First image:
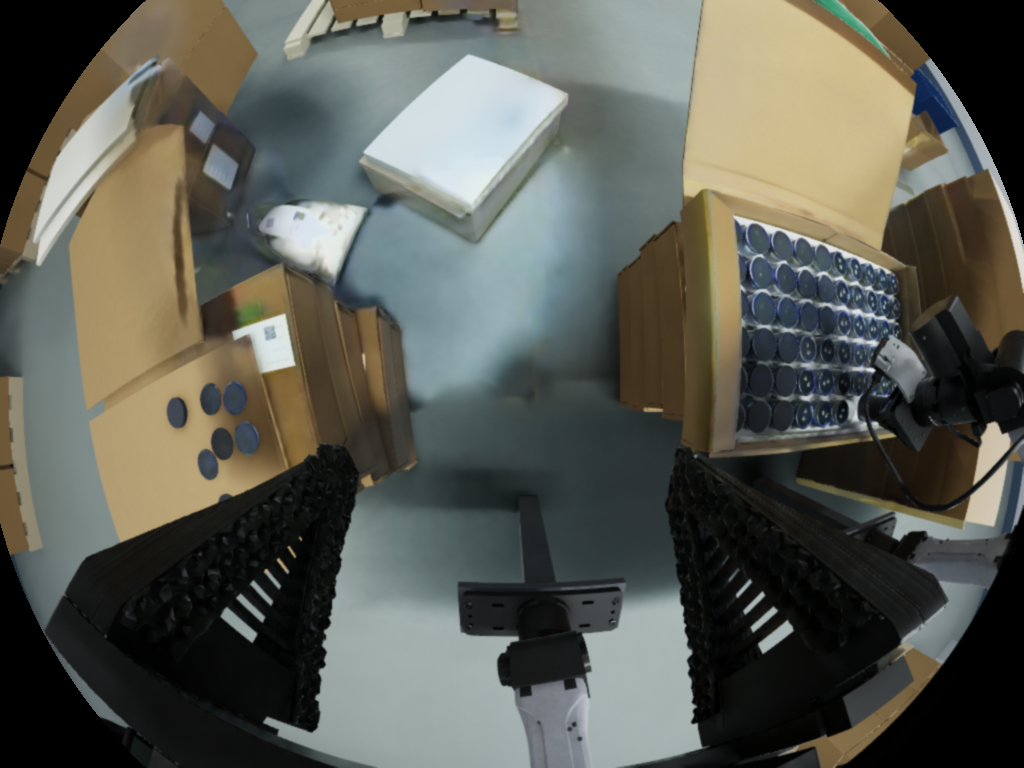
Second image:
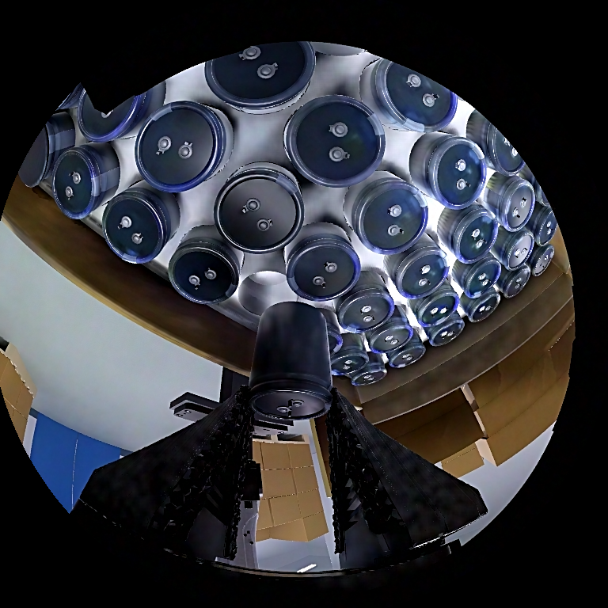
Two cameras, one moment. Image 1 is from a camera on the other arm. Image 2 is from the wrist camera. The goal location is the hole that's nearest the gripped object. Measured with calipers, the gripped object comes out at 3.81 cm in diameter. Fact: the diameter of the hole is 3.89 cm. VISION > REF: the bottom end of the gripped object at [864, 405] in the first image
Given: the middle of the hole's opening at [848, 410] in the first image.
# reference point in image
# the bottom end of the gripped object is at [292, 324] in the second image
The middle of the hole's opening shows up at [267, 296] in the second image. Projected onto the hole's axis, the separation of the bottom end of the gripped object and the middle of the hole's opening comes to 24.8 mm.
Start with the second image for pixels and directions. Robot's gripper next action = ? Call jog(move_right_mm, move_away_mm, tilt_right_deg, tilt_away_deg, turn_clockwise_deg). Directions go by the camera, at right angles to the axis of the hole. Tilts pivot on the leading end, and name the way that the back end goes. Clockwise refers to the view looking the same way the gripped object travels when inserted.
jog(-14.7, 0.0, 5, 3, 0)
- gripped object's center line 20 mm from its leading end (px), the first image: [872, 407]
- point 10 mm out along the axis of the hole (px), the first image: [853, 411]
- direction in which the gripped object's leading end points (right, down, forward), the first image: [0.10, -0.09, 0.99]
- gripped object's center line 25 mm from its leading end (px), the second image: [291, 361]
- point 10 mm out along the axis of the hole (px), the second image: [267, 307]
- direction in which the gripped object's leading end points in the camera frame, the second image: [-0.01, -0.67, 0.75]
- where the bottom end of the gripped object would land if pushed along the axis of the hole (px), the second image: [290, 295]
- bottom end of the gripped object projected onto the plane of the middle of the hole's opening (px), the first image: [852, 404]
